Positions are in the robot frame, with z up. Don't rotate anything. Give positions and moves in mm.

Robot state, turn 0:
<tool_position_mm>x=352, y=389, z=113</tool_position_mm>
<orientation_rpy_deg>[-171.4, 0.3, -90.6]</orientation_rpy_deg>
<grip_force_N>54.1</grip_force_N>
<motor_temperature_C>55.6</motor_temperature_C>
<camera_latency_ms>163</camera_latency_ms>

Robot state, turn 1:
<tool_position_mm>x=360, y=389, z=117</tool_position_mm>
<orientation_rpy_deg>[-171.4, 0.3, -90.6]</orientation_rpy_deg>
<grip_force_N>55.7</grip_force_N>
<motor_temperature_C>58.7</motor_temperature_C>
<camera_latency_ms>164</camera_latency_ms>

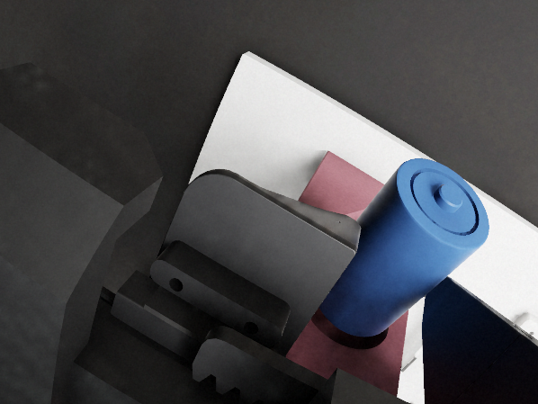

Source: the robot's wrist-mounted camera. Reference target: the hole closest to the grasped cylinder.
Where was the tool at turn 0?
x=352, y=389, z=113
